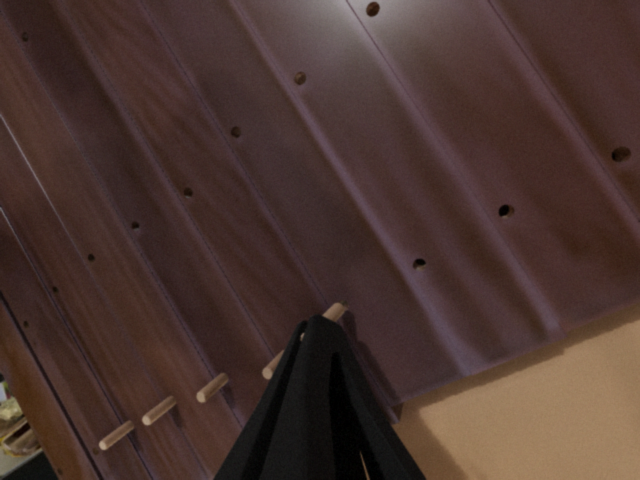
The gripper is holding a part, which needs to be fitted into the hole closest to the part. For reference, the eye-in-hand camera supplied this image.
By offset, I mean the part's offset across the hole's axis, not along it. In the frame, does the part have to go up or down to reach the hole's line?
It has to go down in the frame.

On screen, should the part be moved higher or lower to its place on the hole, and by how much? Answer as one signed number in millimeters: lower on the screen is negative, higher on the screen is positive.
-1.5 mm

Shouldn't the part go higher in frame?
No

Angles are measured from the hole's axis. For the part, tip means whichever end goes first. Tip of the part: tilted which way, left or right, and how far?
7° to the right

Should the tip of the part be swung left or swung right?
It should be swung left.

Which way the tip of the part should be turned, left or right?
It should be turned to the left.

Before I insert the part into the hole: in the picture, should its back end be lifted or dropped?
Lifted
